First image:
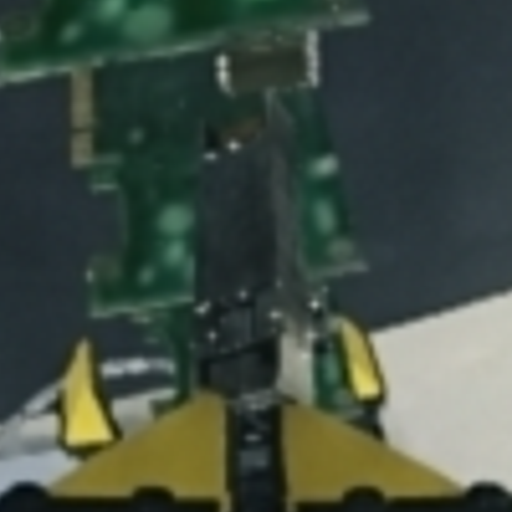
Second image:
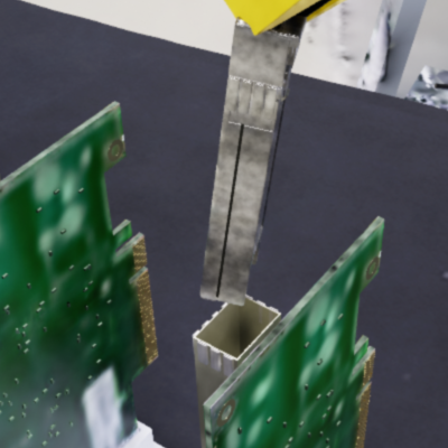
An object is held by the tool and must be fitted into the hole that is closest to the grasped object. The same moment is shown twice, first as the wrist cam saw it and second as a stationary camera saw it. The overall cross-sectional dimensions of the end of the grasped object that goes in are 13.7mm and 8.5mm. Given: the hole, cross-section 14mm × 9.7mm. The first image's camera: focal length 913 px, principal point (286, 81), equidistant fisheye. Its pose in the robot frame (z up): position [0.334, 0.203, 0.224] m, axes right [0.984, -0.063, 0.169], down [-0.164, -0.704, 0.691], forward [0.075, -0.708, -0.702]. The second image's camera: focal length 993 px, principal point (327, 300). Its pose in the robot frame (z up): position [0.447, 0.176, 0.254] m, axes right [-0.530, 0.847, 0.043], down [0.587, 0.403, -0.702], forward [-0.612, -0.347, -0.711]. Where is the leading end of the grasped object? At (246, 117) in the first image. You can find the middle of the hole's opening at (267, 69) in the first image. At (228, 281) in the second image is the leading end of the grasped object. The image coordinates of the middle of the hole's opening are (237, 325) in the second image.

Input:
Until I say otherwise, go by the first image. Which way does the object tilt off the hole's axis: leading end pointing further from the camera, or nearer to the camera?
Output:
further
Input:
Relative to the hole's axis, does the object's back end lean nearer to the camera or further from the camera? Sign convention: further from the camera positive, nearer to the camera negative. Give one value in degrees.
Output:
-5
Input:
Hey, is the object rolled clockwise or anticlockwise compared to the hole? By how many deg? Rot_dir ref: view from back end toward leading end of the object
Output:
anticlockwise, 24°
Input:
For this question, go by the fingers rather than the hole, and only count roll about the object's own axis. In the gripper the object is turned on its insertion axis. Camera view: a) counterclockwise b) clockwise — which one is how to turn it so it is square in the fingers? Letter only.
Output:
b
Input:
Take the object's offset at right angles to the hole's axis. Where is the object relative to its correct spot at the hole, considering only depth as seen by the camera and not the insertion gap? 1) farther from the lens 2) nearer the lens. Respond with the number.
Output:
1
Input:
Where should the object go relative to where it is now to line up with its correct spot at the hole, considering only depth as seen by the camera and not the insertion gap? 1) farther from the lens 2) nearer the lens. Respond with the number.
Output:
2
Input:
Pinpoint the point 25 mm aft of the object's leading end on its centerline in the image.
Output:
(248, 231)
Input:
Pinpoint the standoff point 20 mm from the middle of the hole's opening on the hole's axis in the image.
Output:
(288, 160)
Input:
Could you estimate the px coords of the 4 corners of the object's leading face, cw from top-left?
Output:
(198, 116), (270, 84), (294, 118), (223, 148)
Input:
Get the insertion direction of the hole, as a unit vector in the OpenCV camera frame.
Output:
[-0.17, -0.69, 0.70]
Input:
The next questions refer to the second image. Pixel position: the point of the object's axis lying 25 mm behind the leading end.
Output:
(244, 176)
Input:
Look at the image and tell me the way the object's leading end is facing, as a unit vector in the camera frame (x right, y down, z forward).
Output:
[-0.18, 0.73, 0.66]
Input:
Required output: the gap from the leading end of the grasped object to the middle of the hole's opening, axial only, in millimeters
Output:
4.8 mm
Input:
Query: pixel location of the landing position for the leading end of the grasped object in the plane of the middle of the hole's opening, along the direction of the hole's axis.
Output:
(229, 299)
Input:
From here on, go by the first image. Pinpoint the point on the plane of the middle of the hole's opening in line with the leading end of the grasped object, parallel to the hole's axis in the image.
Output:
(242, 97)
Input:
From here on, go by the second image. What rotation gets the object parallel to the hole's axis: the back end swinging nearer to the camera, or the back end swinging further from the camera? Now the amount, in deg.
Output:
nearer, 2°
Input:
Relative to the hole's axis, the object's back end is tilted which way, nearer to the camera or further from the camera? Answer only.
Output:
further
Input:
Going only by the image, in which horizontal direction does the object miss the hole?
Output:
Leftward
